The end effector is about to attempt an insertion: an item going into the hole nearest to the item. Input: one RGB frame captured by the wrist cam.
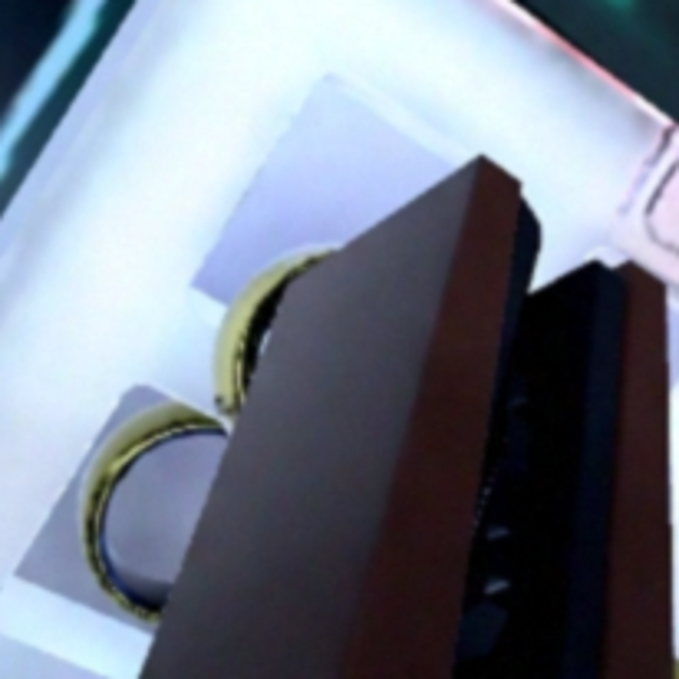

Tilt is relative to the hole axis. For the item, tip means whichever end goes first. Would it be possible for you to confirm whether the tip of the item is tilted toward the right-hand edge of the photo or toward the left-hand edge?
It is tilted toward the left-hand edge.
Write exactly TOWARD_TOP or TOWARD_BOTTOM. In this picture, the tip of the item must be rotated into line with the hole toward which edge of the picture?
TOWARD_TOP
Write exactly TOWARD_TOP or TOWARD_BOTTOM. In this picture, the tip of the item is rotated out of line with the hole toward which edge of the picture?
TOWARD_BOTTOM
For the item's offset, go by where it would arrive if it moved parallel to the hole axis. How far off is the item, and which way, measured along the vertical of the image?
10 mm toward the bottom
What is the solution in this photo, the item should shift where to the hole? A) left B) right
B
